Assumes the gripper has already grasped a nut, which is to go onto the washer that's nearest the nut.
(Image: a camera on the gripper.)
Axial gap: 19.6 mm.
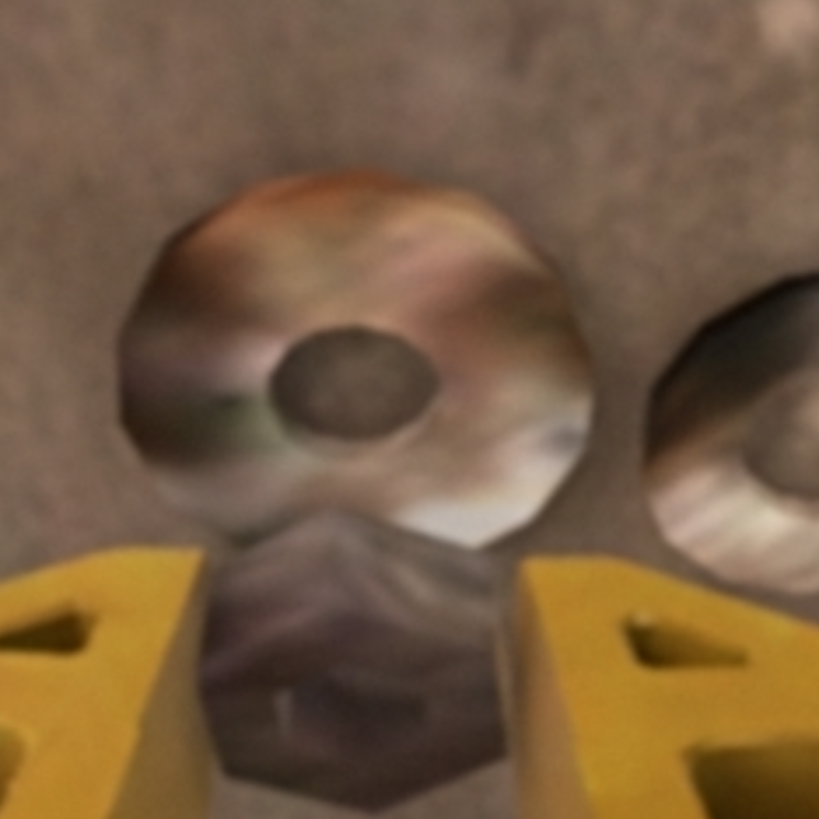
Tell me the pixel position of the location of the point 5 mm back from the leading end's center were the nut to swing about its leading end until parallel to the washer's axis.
[356, 685]
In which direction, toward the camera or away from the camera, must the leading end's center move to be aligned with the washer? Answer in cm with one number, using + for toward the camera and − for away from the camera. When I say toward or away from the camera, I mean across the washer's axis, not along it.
0.04
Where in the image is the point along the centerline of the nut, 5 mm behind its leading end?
[355, 690]
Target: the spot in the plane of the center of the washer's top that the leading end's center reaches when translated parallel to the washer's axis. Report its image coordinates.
[355, 401]
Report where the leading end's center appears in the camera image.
[356, 619]
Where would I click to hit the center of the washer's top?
[354, 396]
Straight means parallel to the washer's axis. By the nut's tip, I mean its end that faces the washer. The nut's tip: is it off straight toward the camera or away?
Toward, by 5°.
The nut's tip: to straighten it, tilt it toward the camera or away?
Away, by 5°.
